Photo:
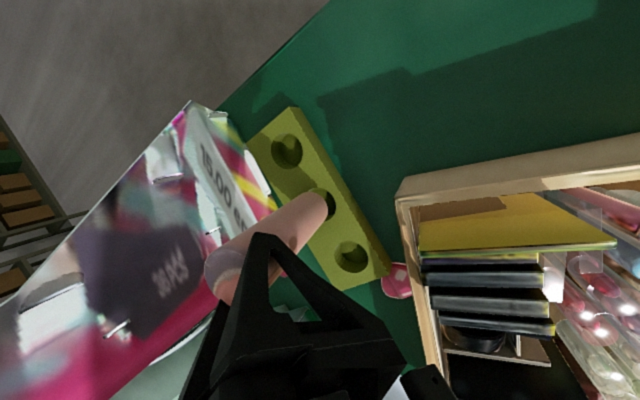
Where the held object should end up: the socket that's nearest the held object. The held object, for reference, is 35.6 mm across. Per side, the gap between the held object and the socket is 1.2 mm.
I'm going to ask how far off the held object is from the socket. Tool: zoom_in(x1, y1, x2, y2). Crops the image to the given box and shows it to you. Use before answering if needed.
zoom_in(250, 150, 370, 270)
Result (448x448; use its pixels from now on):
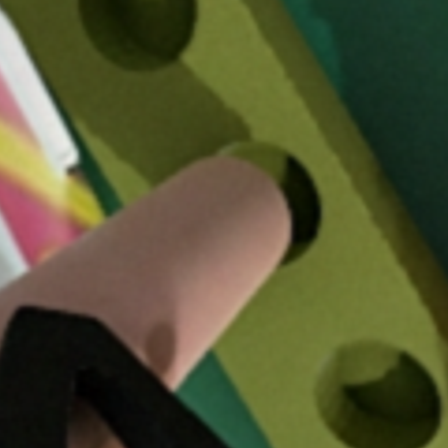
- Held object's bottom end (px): (227, 219)
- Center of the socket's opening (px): (257, 205)
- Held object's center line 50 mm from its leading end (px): (153, 286)
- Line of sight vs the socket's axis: 28°
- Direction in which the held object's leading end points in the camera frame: [0.29, -0.26, 0.92]
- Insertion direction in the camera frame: [0.37, -0.28, 0.89]
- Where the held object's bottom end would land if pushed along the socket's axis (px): (253, 200)

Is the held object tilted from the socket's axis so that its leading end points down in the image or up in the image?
Down

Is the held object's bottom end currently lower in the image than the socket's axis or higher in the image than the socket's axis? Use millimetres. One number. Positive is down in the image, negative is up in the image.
-1.5

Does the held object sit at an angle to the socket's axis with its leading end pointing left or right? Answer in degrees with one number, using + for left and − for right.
+5

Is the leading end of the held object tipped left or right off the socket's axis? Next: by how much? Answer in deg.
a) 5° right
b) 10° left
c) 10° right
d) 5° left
d
